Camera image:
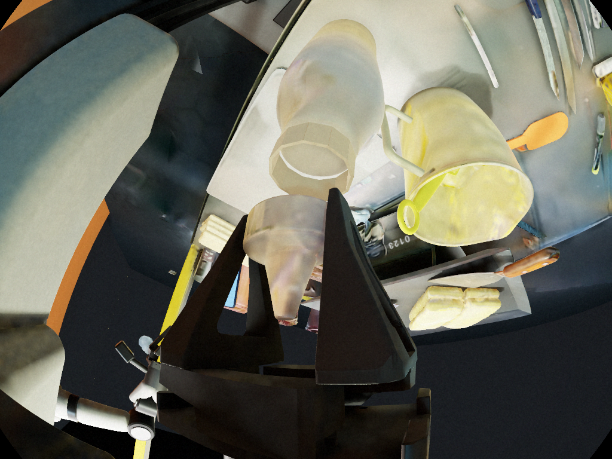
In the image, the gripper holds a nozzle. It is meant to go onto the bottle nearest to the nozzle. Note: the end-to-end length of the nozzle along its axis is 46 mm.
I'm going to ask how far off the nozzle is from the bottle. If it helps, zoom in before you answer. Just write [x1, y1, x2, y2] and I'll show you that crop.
[190, 140, 440, 390]
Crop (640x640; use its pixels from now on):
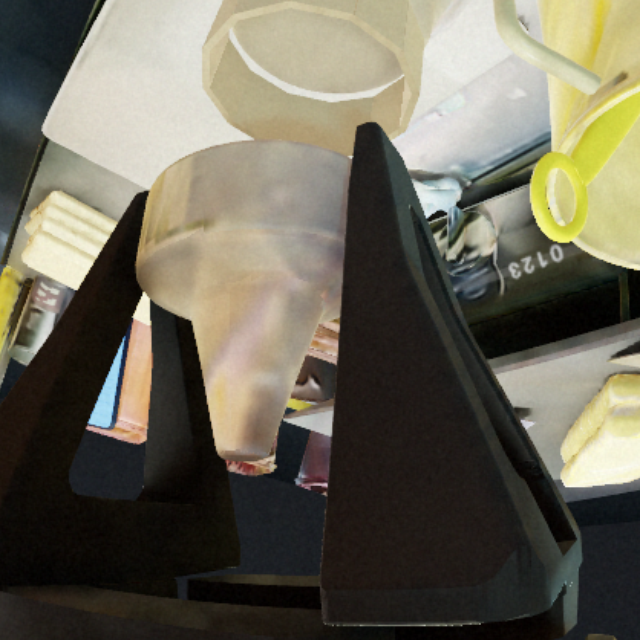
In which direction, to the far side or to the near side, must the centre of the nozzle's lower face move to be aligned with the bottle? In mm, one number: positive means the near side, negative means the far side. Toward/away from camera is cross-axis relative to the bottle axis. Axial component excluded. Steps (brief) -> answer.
Leading end at (266, 206), bottle at (306, 89)
Gap along the axis ≈ 14.6 mm
Pushed straight on, it lands at (282, 145)
Its miss has a component of 60.8 px to the far side
Scale that way ≈ 3.48 px/mm
Offset = 60.8 / 3.48 = 17.5 mm
So: 17.5
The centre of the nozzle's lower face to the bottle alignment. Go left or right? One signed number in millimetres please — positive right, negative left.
1.8
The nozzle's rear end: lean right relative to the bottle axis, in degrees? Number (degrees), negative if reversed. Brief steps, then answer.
Leading end at (266, 206)
30 mm back along its center line: (259, 361)
If it were straight, that would be at (227, 358)
The difference has a component of 31.6 px right
At about 6.18 px/mm, that's 31.6 / 6.18 = 5.1 mm
Its rear end leans asin(5.1 / 30) = 10° that way, so its leading end points left
So: 10
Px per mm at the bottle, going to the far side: 3.9
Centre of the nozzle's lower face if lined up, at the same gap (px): (290, 153)
